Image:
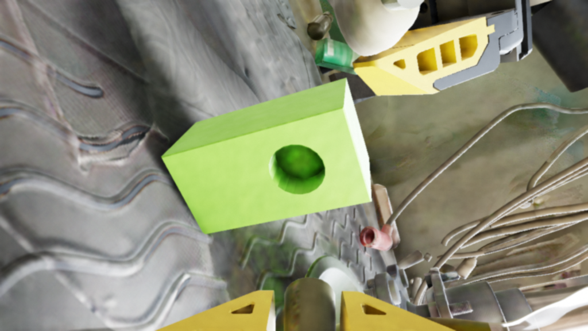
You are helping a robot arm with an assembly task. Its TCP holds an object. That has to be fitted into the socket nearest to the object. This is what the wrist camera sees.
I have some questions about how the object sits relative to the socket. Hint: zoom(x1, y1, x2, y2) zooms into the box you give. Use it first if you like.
zoom(130, 11, 450, 331)
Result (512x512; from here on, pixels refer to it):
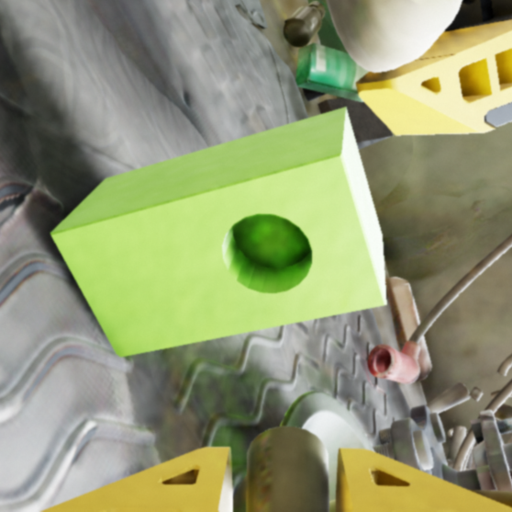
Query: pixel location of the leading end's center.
(287, 455)
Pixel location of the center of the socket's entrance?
(266, 255)
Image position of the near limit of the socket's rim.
(274, 214)
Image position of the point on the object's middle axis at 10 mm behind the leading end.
(287, 503)
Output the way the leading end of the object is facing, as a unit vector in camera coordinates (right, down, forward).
[0.03, -0.44, 0.89]
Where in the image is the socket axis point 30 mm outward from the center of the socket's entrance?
(241, 343)
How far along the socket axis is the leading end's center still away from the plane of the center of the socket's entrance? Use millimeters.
35 mm
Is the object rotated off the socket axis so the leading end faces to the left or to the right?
left
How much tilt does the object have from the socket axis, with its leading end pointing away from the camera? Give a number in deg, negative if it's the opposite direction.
3
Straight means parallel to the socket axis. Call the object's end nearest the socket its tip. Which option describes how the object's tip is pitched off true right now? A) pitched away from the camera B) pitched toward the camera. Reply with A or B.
A
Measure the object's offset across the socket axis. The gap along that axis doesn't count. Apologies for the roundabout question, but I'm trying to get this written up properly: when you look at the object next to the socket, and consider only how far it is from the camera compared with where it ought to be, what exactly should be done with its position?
Move it closer to the camera
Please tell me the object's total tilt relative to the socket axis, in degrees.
7
